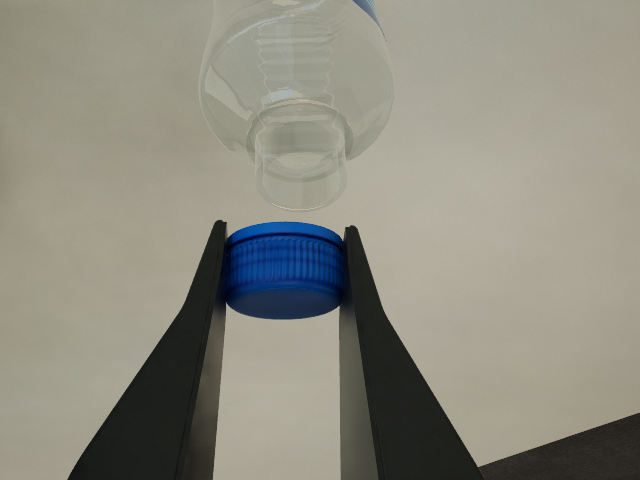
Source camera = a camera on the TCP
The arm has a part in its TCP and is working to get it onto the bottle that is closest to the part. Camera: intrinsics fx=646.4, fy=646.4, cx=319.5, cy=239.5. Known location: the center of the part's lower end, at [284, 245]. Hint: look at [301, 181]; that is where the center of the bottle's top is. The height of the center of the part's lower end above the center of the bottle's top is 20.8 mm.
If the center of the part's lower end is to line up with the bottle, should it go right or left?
right

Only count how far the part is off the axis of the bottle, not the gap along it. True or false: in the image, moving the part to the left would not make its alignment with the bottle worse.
False

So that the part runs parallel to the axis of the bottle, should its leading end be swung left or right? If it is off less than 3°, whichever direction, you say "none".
none

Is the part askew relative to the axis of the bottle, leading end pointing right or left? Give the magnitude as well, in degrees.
1° right

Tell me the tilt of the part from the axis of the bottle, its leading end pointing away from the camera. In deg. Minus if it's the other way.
-17

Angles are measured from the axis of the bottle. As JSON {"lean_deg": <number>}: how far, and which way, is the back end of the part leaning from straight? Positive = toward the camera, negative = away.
{"lean_deg": -17}

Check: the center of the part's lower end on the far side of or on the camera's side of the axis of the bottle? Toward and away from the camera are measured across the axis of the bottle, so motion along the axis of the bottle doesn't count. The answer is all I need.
far side

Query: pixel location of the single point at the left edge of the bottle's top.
[254, 182]

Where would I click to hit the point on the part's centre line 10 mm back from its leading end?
[284, 280]

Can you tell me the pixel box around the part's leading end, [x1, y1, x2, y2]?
[224, 221, 343, 266]

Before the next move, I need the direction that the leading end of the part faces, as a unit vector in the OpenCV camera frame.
[-0.03, -0.92, 0.39]

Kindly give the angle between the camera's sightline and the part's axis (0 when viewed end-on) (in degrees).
68

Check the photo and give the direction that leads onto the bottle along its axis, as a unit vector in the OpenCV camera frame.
[-0.05, -0.76, 0.65]

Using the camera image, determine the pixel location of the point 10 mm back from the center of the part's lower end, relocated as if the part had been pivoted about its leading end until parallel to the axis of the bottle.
[285, 275]

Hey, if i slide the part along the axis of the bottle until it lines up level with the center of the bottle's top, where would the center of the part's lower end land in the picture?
[283, 190]
